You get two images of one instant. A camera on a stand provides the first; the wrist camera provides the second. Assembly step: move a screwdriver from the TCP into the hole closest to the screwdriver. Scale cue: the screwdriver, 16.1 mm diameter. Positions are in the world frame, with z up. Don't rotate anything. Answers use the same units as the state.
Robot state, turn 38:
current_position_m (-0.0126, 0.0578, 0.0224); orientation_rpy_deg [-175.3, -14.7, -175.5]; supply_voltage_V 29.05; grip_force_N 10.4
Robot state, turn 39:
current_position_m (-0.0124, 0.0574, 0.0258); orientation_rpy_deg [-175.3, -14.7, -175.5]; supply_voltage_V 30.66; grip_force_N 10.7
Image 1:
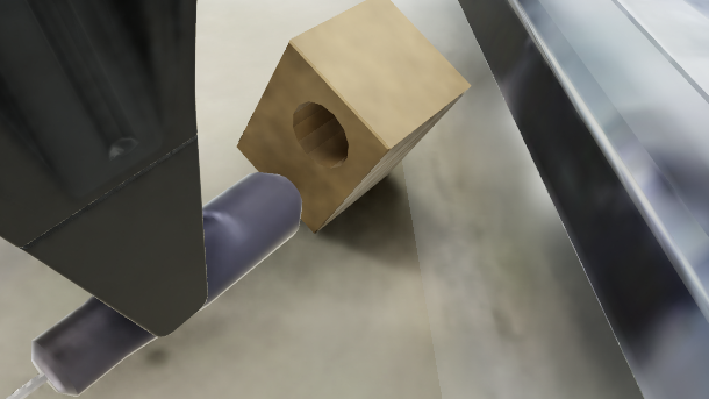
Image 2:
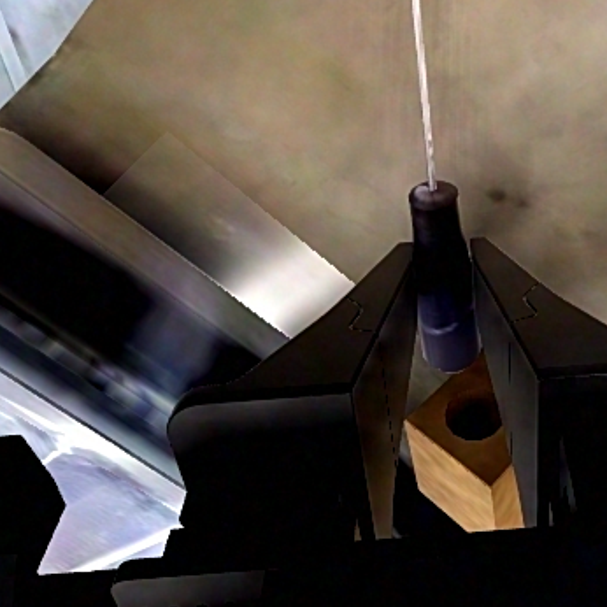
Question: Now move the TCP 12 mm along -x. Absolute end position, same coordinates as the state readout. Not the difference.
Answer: (-0.0244, 0.0574, 0.0258)

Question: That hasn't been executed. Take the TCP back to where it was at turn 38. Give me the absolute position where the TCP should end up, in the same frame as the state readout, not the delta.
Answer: (-0.0126, 0.0578, 0.0224)
